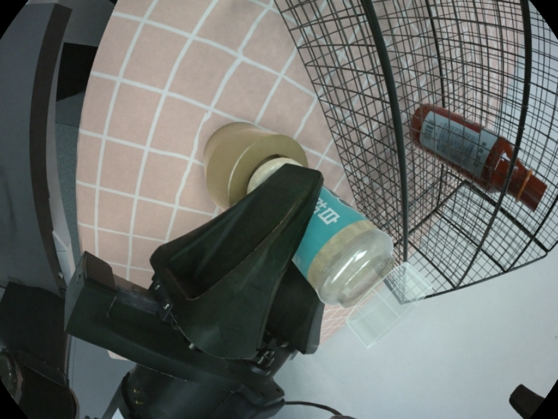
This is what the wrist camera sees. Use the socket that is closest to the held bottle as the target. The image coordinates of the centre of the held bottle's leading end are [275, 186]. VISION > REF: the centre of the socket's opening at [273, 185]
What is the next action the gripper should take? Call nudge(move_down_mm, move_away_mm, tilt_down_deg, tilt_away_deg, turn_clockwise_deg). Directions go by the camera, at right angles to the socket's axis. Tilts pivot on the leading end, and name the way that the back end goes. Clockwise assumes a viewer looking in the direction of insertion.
nudge(0.2, 9.2, -13, 5, 0)
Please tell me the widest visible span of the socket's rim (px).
64 px
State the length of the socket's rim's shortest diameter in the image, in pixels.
47 px
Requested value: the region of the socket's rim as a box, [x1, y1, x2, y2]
[246, 154, 297, 215]
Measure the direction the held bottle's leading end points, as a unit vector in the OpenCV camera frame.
[-0.47, -0.54, 0.70]
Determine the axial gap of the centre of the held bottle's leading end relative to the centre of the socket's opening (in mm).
10.9 mm
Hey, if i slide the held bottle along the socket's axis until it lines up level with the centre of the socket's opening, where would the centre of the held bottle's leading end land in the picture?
[264, 180]
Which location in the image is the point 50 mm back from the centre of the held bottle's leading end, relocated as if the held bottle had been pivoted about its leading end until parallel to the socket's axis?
[344, 219]
